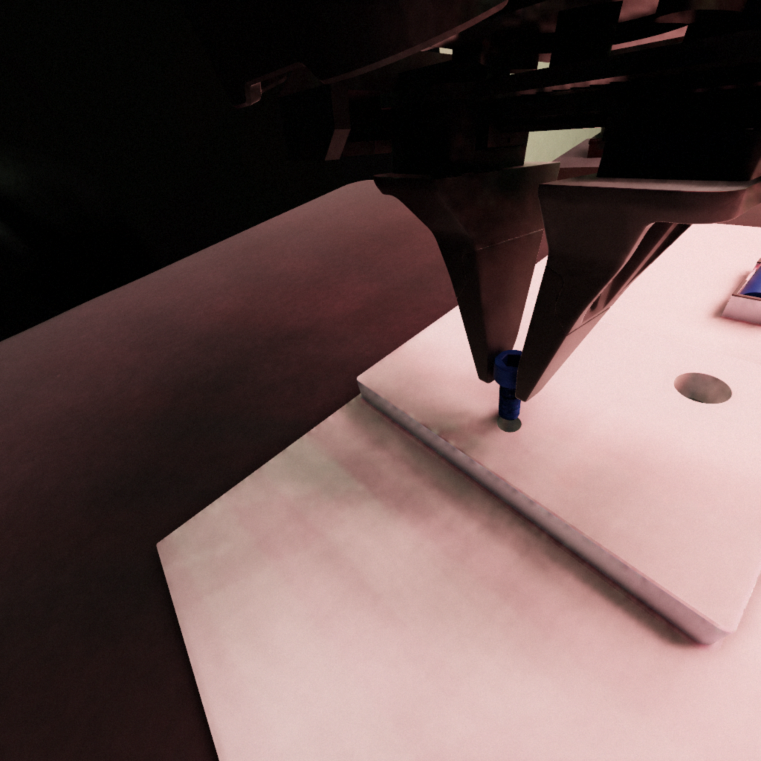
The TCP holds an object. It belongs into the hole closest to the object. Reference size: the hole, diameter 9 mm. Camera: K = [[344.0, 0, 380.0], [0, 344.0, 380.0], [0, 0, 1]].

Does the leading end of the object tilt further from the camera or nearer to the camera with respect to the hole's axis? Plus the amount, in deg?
0°
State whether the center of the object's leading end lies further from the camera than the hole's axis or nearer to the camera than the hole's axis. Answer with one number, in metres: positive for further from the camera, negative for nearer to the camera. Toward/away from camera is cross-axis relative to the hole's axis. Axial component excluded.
0.005
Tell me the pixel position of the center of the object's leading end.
[508, 413]
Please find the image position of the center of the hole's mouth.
[509, 422]
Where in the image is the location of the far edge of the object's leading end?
[509, 406]
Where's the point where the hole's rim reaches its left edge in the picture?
[497, 421]
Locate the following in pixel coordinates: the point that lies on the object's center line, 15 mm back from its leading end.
[510, 387]
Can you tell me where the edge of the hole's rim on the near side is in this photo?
[508, 431]
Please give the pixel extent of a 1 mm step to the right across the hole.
2.7
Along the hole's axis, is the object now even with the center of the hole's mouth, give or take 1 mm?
Yes
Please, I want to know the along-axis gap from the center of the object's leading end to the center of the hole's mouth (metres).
0.000
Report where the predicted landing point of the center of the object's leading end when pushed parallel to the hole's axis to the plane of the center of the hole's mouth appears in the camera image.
[508, 413]
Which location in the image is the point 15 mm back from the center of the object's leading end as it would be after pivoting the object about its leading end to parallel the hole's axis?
[510, 387]
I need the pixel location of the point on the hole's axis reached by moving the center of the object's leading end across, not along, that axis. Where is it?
[509, 422]
